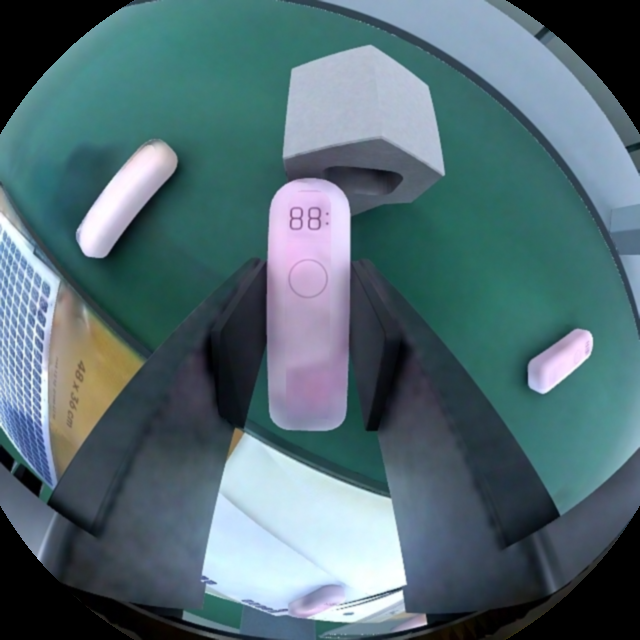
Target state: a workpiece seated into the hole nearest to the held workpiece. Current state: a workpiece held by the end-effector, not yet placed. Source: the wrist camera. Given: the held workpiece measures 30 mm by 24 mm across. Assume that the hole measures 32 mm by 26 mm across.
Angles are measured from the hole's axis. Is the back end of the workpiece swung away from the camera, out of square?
No

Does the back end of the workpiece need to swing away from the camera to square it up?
Yes

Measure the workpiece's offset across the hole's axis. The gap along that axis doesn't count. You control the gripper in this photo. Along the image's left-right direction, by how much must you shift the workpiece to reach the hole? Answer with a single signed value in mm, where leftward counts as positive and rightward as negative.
-19.8 mm

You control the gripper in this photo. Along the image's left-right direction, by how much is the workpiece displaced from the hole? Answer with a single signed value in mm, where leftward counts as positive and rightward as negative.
+19.8 mm

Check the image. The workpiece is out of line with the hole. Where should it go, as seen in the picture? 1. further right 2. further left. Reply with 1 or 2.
1
